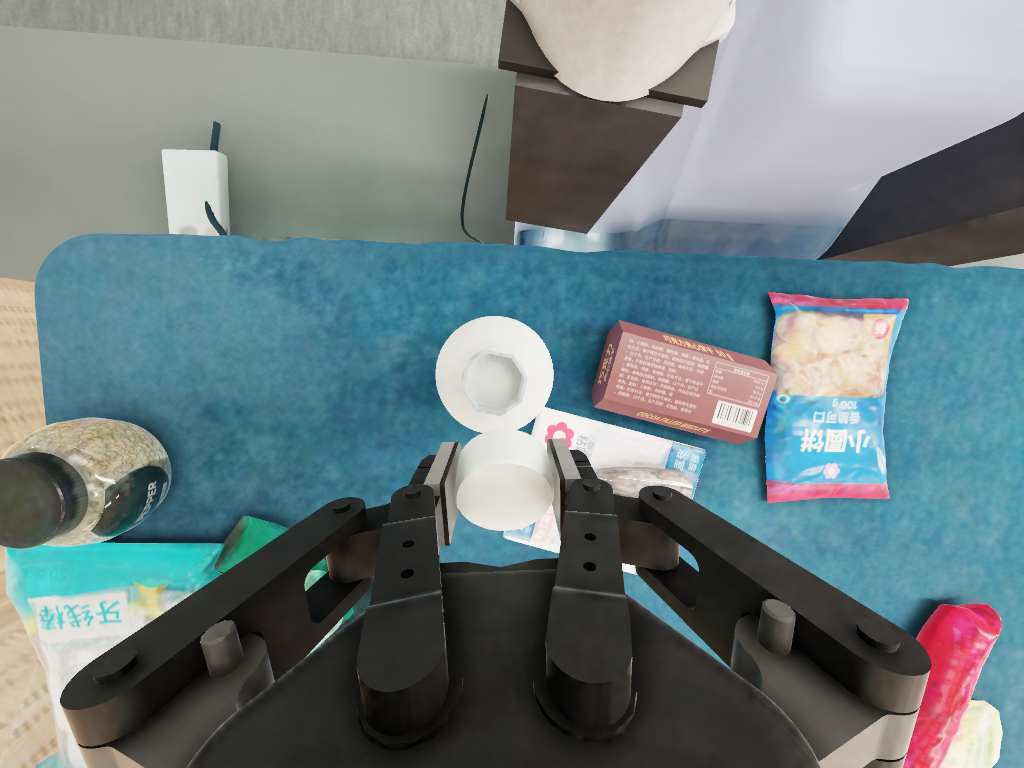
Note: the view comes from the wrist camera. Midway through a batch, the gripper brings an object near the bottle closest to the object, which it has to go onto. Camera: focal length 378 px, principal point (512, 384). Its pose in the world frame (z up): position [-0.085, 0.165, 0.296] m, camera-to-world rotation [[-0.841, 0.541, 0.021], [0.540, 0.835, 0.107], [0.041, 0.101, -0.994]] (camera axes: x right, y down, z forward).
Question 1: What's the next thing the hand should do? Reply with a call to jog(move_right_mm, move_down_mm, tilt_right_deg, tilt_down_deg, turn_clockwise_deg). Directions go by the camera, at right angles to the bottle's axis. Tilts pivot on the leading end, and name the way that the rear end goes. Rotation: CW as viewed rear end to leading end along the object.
jog(-3.8, -30.0, 0, -25, 0)

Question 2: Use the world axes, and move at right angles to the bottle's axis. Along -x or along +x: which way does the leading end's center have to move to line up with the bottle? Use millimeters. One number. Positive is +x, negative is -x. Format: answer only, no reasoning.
-13.0

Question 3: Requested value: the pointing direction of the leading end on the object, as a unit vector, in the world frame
[-0.23, -0.36, -0.91]

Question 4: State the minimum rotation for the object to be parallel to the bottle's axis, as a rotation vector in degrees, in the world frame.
[21, -13, 0]
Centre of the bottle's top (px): (494, 383)
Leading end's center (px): (503, 465)
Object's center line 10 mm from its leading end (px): (504, 484)
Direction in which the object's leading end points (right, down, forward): [-0.04, -0.51, 0.86]
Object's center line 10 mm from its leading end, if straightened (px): (504, 473)
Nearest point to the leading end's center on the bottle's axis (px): (493, 390)
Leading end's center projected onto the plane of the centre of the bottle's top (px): (502, 448)
